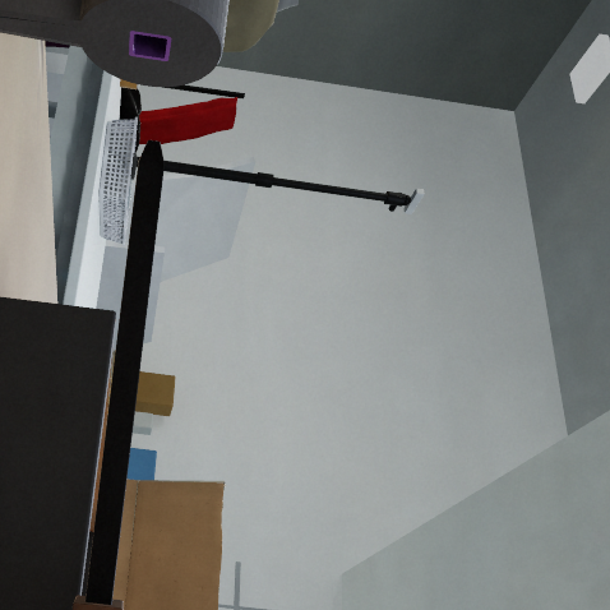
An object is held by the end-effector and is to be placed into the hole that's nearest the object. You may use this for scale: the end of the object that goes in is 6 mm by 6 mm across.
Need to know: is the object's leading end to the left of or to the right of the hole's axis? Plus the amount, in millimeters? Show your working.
Leading end at (154, 143), hole at (149, 46)
Gap along the axis ≈ 22.2 mm
Pushed straight in, it lands at (165, 44)
Its miss has a component of 15.8 px right
Scale that way ≈ 4.36 px/mm
Offset = 15.8 / 4.36 = 3.6 mm
So: right, 3.6 mm
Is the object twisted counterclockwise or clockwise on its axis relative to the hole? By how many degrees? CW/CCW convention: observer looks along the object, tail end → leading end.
counterclockwise, 2°
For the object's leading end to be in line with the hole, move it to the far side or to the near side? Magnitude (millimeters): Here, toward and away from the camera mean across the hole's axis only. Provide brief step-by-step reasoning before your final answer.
Leading end at (154, 143), hole at (149, 46)
Gap along the axis ≈ 22.2 mm
Pushed straight in, it lands at (165, 44)
Its miss has a component of 4.6 px to the near side
Scale that way ≈ 2.67 px/mm
Offset = 4.6 / 2.67 = 1.7 mm
So: far side, 1.7 mm
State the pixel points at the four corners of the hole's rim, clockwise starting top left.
(134, 33), (167, 38), (164, 58), (132, 53)
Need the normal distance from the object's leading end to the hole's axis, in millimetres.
4.0 mm
